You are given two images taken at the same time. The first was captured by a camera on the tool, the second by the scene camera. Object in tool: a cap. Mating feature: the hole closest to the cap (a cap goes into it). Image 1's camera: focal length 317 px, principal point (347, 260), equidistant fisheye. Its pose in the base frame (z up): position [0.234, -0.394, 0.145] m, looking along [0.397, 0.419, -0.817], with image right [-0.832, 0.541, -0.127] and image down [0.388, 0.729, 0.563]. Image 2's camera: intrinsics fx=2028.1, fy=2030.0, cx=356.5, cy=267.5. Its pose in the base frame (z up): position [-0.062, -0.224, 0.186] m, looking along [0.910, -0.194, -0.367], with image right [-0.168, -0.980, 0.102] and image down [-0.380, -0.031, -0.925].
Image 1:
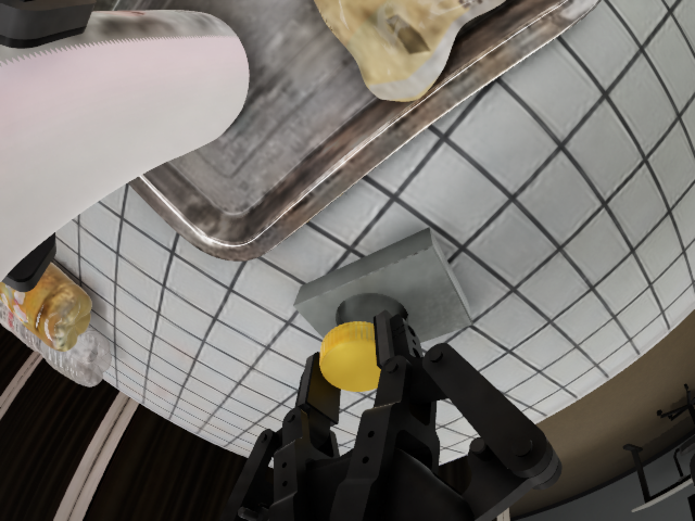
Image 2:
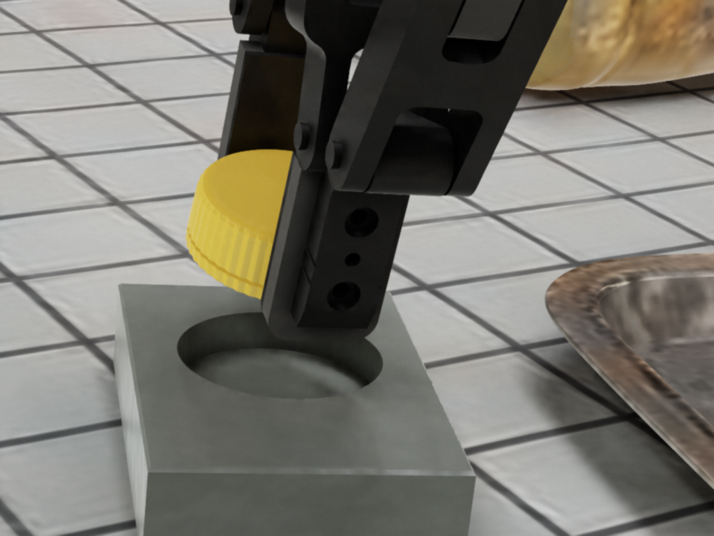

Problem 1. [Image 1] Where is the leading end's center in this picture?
(358, 350)
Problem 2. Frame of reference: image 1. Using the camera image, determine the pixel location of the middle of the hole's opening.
(371, 321)
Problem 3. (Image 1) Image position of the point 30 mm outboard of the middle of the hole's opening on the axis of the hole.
(367, 363)
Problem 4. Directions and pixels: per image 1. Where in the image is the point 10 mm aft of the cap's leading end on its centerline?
(358, 363)
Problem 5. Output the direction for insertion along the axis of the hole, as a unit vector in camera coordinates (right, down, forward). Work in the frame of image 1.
[0.13, -0.56, 0.82]
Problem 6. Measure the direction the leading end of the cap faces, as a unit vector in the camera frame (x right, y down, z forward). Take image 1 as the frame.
[0.02, -0.44, 0.90]
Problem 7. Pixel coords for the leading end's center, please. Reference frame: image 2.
(283, 252)
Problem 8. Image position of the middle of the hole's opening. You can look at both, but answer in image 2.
(280, 353)
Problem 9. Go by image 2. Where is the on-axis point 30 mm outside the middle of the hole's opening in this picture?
(293, 214)
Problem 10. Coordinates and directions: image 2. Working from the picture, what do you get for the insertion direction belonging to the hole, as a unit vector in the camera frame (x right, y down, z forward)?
[-0.10, 0.92, 0.37]
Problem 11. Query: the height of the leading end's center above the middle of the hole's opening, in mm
19.1
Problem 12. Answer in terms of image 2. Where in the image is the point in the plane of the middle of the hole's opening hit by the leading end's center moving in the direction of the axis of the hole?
(274, 339)
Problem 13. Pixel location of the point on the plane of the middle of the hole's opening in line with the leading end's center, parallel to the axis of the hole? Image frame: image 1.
(361, 325)
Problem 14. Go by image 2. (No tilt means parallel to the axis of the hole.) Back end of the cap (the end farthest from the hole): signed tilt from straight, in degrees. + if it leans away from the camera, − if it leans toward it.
-9°
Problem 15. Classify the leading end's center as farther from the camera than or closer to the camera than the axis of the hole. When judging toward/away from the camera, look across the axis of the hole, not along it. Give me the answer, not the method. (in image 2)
Farther
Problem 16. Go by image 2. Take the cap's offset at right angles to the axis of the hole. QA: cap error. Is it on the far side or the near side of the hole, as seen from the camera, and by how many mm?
Far side, 6.8 mm
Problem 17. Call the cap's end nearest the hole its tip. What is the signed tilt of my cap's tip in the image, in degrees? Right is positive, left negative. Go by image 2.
-6°
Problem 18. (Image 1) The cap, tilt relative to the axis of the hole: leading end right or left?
Left
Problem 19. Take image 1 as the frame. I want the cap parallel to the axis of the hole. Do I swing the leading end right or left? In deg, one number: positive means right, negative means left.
6
